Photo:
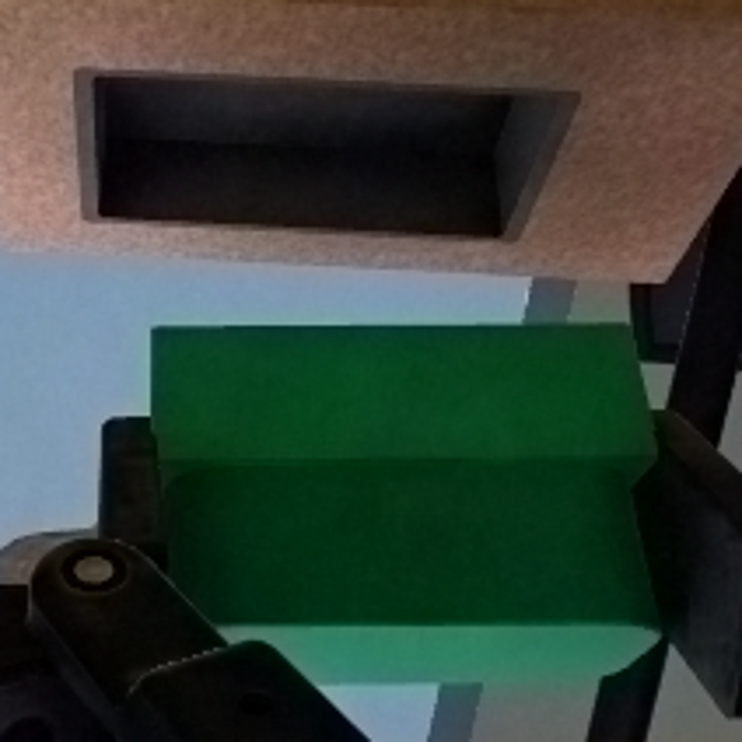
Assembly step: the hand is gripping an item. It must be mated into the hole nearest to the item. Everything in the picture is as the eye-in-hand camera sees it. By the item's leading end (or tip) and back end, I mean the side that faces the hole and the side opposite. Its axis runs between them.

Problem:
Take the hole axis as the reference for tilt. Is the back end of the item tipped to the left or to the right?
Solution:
right
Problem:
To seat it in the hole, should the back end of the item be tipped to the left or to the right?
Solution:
left
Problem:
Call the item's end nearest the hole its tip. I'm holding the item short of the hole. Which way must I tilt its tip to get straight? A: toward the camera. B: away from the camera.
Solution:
B
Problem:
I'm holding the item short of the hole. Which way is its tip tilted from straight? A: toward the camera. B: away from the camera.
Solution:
A
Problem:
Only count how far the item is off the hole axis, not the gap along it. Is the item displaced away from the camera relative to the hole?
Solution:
Yes
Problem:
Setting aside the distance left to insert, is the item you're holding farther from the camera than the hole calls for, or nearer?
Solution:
Farther
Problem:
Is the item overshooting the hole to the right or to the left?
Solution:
right
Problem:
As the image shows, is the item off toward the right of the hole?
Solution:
Yes
